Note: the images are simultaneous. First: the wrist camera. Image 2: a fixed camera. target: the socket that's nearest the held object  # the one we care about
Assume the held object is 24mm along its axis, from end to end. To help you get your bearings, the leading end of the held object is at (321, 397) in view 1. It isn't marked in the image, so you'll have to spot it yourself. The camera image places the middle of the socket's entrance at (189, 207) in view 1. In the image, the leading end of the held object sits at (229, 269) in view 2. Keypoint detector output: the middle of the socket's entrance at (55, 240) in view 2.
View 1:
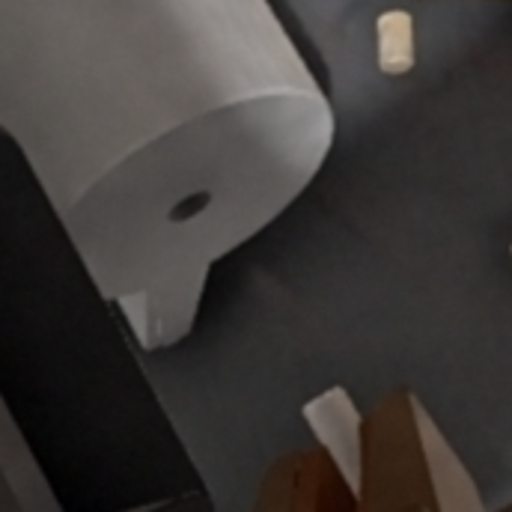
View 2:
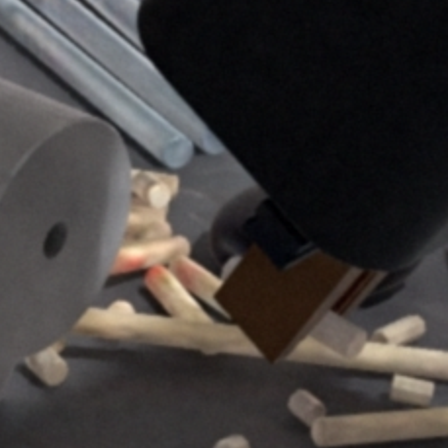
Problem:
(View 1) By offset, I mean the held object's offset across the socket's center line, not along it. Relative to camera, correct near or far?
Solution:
Far
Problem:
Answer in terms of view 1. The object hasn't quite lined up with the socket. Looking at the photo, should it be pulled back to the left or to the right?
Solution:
It should be pulled back to the left.
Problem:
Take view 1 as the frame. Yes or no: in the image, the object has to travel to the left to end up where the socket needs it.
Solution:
Yes
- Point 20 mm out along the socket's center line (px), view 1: (271, 349)
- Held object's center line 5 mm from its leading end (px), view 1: (345, 438)
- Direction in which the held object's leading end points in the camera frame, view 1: [-0.50, -0.87, 0.06]
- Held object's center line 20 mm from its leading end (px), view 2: (338, 334)
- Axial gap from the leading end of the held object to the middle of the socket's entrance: 29 mm
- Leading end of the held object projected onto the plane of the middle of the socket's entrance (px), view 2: (72, 201)
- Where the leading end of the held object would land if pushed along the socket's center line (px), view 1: (195, 178)
